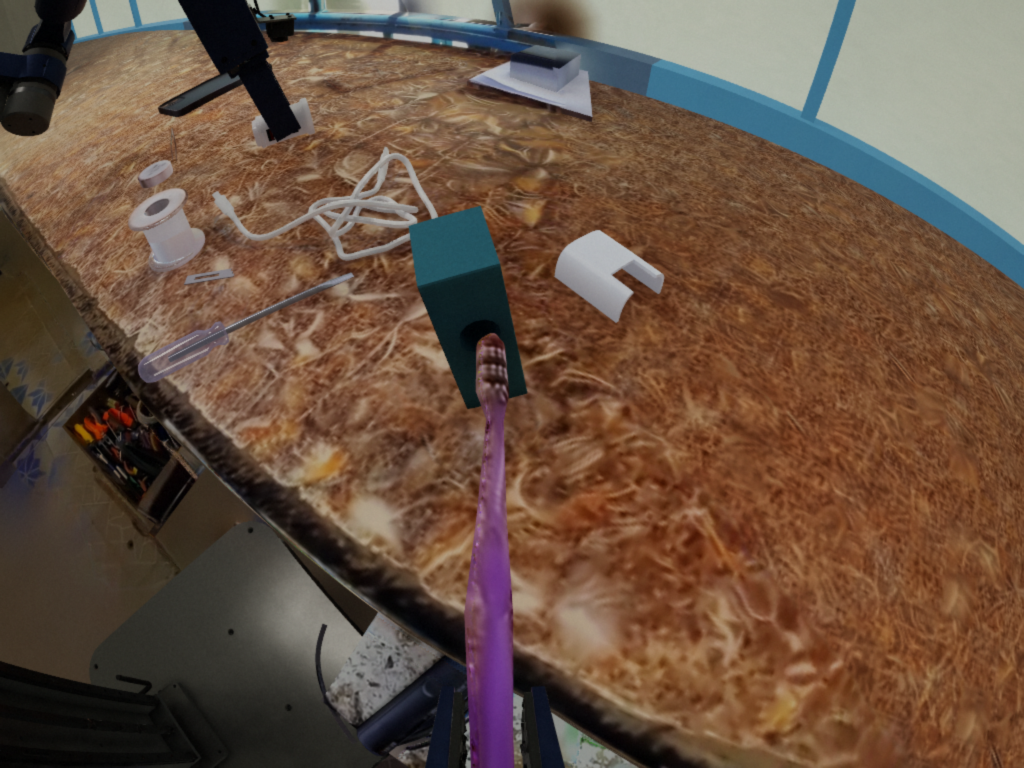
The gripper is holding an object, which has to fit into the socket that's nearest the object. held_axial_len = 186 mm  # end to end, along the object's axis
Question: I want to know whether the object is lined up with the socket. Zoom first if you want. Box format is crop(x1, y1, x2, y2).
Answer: crop(430, 290, 590, 450)
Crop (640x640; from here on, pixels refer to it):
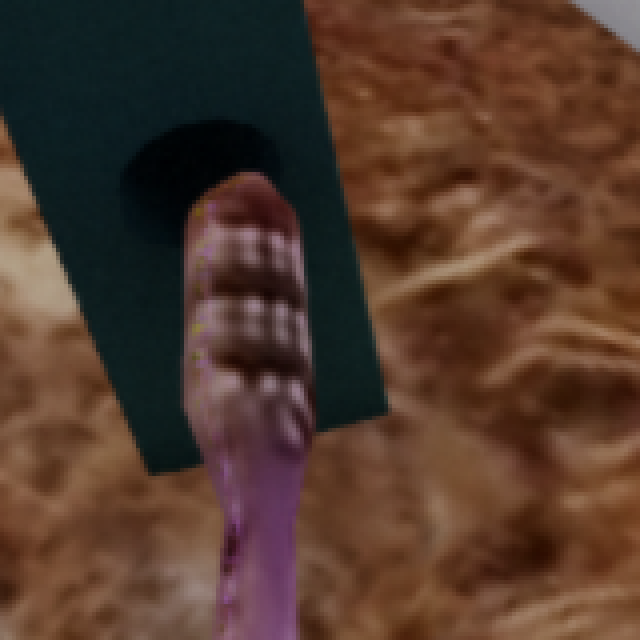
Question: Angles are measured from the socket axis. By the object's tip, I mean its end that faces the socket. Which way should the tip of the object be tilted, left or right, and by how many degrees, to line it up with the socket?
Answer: Left, 12.0 degrees
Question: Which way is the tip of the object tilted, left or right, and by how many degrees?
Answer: Right, 12.0 degrees
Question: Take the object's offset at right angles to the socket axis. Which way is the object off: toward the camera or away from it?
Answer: Toward the camera, 1.6 mm.
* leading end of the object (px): (244, 194)
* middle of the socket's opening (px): (196, 185)
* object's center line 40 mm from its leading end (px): (242, 535)
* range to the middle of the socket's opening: 21.0 cm
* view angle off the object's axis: 50.7°
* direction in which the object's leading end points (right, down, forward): [-0.02, -0.83, 0.56]
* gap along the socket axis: 4.3 mm
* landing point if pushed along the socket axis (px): (235, 164)
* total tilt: 12.0°
